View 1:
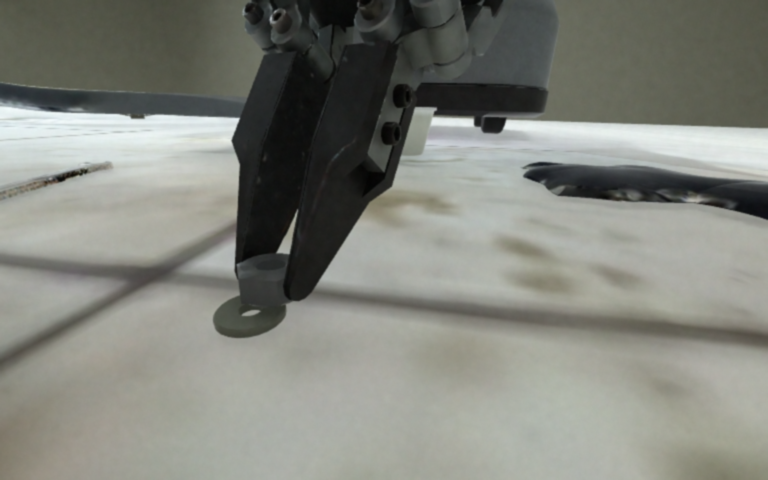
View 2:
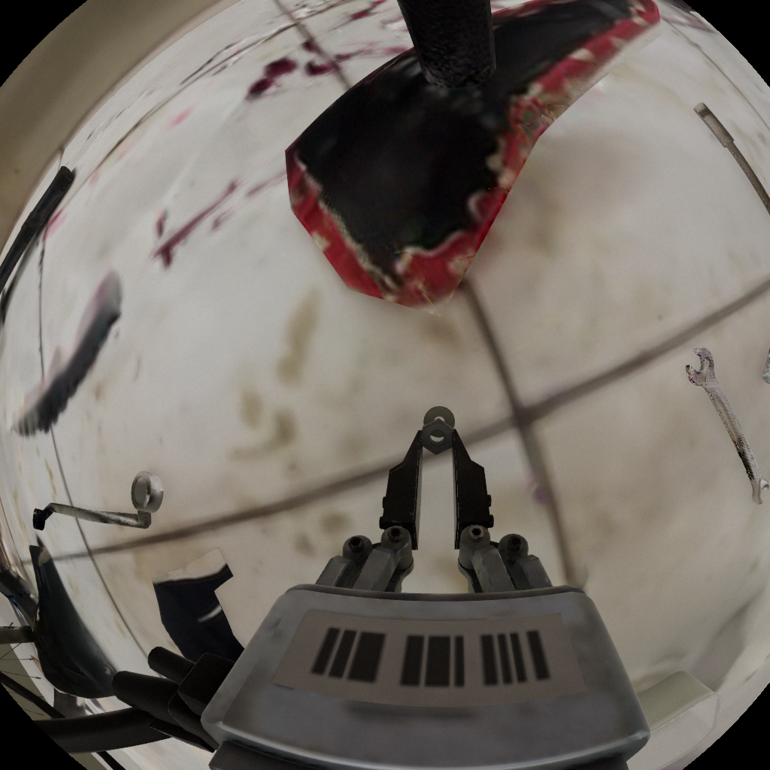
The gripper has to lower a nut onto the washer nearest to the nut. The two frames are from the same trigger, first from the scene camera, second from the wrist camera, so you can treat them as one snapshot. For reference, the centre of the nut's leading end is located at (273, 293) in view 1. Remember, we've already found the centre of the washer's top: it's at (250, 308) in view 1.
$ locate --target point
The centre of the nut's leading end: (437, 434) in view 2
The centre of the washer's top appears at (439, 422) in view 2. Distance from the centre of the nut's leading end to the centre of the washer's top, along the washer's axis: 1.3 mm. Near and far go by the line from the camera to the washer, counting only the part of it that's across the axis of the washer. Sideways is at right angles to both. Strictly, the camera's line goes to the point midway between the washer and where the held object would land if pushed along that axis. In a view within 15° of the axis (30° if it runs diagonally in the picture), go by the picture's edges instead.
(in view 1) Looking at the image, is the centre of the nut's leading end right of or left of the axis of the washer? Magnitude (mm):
Right, 5.6 mm
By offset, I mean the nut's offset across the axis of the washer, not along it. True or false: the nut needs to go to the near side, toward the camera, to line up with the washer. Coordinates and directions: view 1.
True
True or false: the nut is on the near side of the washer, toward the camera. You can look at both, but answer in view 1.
False
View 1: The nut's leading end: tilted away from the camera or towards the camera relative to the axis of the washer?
Towards
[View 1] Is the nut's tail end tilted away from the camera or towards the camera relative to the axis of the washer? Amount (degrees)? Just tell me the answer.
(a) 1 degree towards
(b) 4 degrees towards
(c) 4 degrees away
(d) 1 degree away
c
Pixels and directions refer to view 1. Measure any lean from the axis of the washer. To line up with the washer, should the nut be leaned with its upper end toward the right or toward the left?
Its upper end should be leaned toward the left.
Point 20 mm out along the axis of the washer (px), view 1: (238, 229)
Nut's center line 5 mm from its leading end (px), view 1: (272, 274)
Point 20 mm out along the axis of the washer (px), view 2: (438, 426)
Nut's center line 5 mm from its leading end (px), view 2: (437, 436)
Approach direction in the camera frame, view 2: [0.19, 0.01, 0.98]
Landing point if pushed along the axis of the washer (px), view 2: (437, 434)
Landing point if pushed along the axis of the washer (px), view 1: (274, 297)
